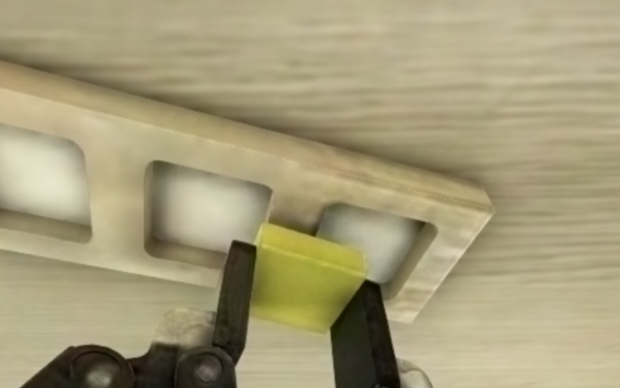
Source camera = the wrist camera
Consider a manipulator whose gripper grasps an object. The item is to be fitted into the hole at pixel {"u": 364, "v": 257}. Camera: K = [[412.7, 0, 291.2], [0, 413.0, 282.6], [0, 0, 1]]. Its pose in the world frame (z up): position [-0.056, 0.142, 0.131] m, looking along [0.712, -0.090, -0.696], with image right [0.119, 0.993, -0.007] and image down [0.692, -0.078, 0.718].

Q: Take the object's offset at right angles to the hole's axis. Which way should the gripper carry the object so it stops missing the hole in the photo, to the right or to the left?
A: It should carry it to the right.

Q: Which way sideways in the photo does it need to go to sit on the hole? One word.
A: right

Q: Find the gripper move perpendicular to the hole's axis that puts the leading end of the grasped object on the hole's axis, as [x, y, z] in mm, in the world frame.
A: [2.5, 21.5, 0.0]

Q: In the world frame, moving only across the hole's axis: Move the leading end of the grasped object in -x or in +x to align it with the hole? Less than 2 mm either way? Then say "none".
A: +x

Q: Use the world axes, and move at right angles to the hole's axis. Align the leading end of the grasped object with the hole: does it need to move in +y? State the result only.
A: Yes

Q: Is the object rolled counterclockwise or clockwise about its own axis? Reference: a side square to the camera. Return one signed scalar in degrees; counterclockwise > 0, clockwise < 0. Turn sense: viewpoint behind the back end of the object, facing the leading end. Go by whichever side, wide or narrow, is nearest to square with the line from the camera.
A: -22

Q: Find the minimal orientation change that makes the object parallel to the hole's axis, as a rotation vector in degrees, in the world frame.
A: [0, 0, 0]

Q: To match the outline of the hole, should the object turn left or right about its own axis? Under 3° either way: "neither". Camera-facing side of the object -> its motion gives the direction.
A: Left

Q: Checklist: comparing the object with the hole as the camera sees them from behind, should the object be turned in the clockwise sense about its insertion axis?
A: No

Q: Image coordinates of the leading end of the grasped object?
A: [296, 269]

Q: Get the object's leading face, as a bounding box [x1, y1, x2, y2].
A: [234, 219, 364, 310]

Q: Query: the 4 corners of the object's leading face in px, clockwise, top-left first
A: [262, 219], [364, 250], [324, 310], [234, 287]

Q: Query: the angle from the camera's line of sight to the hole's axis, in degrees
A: 43°

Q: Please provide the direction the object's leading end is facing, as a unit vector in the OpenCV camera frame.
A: [0.01, -0.72, 0.70]

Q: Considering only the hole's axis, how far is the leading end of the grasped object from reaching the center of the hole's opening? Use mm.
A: 5.8 mm

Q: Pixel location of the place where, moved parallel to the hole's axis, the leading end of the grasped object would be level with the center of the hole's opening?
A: [296, 257]

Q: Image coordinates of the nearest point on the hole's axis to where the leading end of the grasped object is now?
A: [366, 270]

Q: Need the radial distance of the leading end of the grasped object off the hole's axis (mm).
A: 21.7 mm

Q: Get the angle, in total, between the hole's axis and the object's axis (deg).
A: 0°
